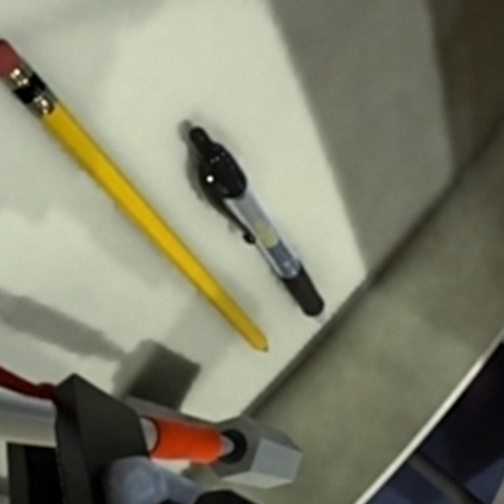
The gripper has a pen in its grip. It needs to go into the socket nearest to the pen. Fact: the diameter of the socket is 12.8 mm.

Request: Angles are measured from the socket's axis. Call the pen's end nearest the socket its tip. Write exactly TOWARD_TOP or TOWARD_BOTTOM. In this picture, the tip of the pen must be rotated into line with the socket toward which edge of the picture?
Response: TOWARD_BOTTOM
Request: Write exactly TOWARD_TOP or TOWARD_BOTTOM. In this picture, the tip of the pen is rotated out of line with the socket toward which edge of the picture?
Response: TOWARD_TOP
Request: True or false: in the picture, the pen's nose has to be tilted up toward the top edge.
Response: False
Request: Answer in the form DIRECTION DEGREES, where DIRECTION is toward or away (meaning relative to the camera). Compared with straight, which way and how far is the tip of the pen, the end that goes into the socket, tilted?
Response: away 5.0
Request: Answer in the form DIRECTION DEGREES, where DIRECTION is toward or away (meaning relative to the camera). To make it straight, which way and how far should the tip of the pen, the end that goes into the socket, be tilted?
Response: toward 5.0
